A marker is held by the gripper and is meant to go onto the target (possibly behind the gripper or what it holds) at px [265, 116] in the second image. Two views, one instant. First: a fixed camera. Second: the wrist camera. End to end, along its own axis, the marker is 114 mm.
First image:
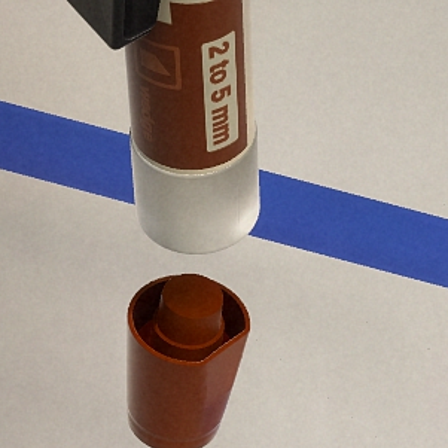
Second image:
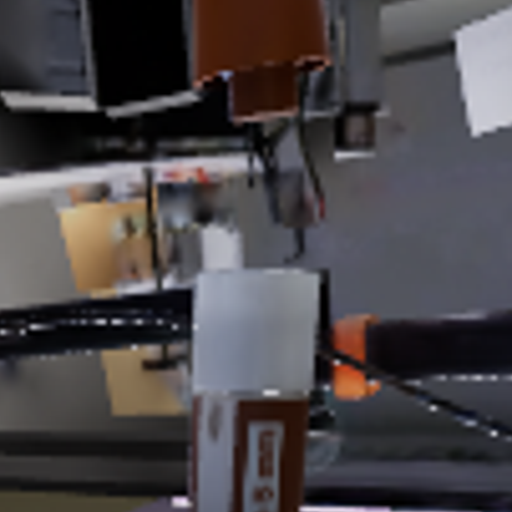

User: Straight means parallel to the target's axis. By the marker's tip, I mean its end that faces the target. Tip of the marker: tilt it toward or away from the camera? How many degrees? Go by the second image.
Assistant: Toward, 4°
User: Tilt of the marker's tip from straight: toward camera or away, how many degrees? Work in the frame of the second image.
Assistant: Away, 4°
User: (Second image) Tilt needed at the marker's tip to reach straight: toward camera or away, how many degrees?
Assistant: Toward, 4°
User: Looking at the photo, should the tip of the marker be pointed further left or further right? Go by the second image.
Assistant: It should be pointed further left.
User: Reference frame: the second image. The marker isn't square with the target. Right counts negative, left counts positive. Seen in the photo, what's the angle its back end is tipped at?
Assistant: 8°
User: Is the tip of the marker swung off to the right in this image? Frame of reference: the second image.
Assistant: Yes.
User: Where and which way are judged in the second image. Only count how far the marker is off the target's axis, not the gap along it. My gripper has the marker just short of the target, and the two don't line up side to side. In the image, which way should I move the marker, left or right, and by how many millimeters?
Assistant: Right, 2.6 mm
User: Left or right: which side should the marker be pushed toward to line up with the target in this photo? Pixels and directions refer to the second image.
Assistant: right
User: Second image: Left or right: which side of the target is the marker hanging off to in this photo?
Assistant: left
